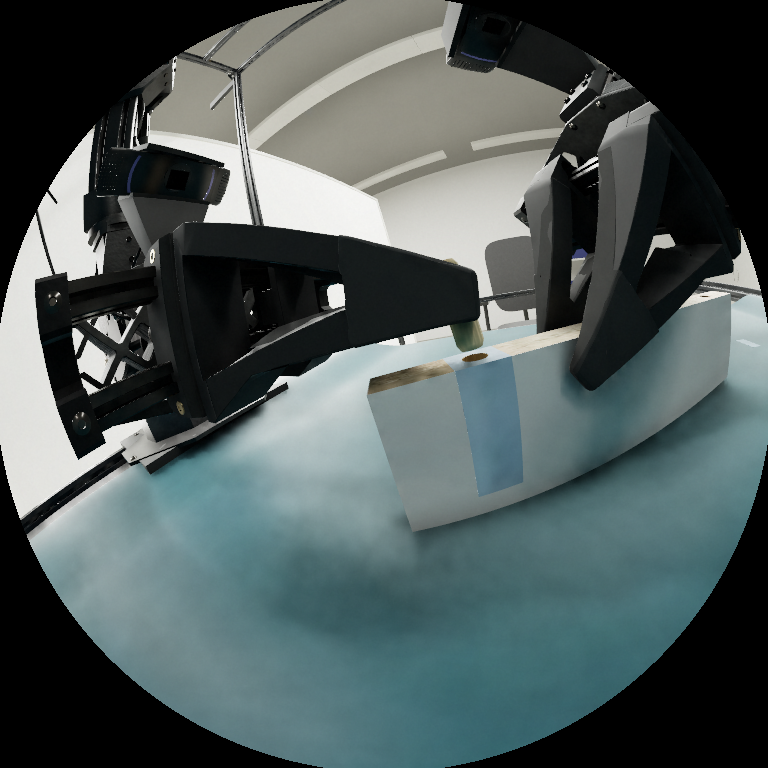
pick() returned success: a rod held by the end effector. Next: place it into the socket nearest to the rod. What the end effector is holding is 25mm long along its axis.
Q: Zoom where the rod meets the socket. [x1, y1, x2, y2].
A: [440, 300, 540, 400]
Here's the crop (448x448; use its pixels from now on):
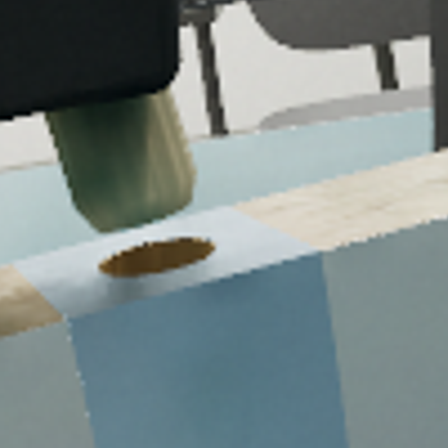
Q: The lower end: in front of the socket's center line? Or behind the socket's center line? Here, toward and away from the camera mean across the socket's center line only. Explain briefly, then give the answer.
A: Lower end at (143, 214), socket at (157, 257)
Gap along the axis ≈ 3.8 mm
Pushed straight in, it lands at (153, 273)
Its miss has a component of 15.8 px toward the viewer
Scale that way ≈ 4.14 px/mm
Offset = 15.8 / 4.14 = 3.8 mm
Answer: in front
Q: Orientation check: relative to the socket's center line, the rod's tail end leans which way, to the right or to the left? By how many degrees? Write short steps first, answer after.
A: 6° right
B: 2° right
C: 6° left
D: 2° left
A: Lower end at (143, 214)
10 mm back along its center line: (92, 59)
If it were straight, that would be at (110, 55)
The difference has a component of 18.3 px to the left
At about 16.36 px/mm, that's 18.3 / 16.36 = 1.1 mm
Its tail end leans asin(1.1 / 10) = 6° that way, so its lower end points to the right
Answer: C
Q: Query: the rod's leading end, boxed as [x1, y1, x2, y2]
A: [82, 192, 204, 237]
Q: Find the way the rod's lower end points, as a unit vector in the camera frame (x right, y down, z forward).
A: [0.36, 0.91, 0.22]
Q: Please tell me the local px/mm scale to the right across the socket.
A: 15.0
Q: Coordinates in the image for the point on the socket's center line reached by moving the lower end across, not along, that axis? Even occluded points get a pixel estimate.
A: (146, 200)
